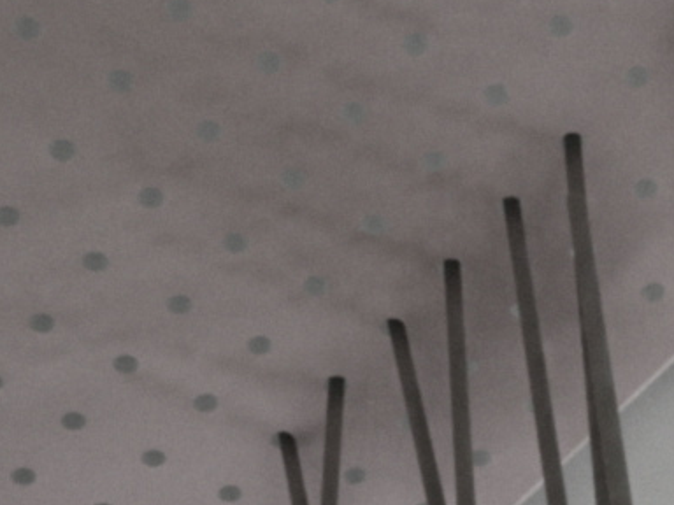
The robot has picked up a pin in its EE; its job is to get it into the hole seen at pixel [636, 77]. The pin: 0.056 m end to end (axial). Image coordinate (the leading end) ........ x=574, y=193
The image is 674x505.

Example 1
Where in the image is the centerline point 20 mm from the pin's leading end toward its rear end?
x=599, y=359
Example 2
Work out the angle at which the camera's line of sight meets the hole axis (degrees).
36
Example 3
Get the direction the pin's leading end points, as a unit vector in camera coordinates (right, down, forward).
[-0.15, -0.65, 0.75]
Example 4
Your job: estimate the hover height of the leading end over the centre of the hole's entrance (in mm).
19
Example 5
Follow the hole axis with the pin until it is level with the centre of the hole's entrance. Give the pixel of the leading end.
x=558, y=74
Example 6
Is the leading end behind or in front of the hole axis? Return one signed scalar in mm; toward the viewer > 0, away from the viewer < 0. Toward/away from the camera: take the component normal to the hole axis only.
2
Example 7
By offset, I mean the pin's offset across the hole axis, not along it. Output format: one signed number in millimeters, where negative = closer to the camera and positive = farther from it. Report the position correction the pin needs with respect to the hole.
2
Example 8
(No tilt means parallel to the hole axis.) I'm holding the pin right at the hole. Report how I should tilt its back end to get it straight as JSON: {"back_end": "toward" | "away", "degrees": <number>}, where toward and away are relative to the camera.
{"back_end": "toward", "degrees": 4}
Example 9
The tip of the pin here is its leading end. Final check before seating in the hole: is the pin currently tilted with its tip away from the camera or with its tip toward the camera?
It is tilted with its tip 4° toward the camera.
